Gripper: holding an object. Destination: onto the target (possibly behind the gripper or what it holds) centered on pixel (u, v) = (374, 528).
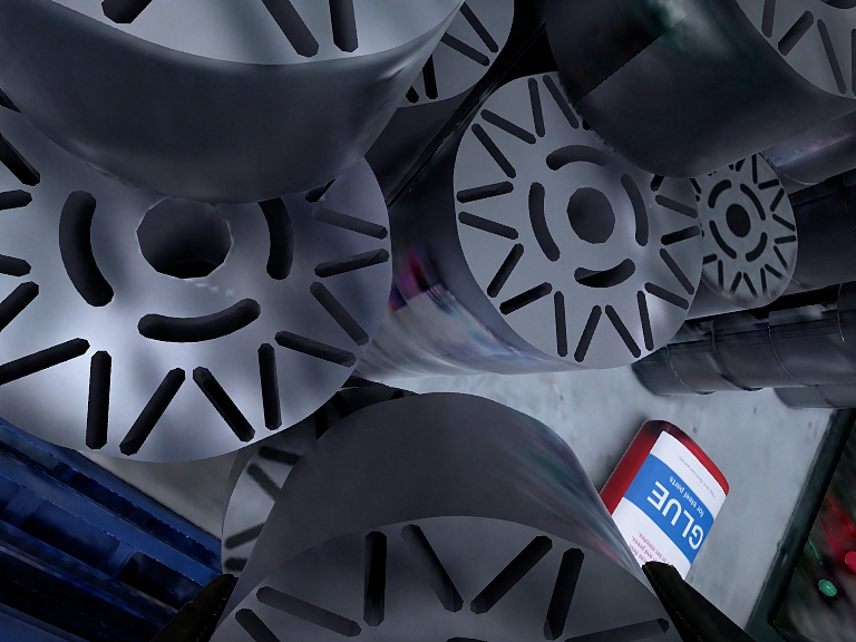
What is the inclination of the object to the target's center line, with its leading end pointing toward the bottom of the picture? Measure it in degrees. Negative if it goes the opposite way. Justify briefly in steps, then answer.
Leading end at (438, 545)
20 mm back along its center line: (441, 619)
If it were straight, that would be at (479, 574)
The difference has a component of 45.0 px toward the bottom of the picture
At about 5.68 px/mm, that's 45.0 / 5.68 = 7.9 mm
Its back end leans asin(7.9 / 20) = 23° that way, so its leading end points toward the top of the picture
=> -23

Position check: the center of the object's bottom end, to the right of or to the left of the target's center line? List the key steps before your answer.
Leading end at (438, 545), target at (374, 528)
Gap along the axis ≈ 23.0 mm
Pushed straight on, it lands at (404, 521)
Its miss has a component of 30.4 px to the right
Scale that way ≈ 3.62 px/mm
Offset = 30.4 / 3.62 = 8.4 mm
=> Right

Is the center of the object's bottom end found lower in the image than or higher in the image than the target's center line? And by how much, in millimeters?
Higher, 1.0 mm

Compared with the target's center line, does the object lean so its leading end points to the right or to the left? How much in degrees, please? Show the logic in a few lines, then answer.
Leading end at (438, 545)
20 mm back along its center line: (441, 619)
If it were straight, that would be at (479, 574)
The difference has a component of 32.2 px to the left
At about 4.86 px/mm, that's 32.2 / 4.86 = 6.6 mm
Its back end leans asin(6.6 / 20) = 19° that way, so its leading end points to the right
=> Right, 19°
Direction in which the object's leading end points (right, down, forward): [-0.01, -0.26, 0.97]
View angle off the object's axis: 39°
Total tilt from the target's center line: 31°
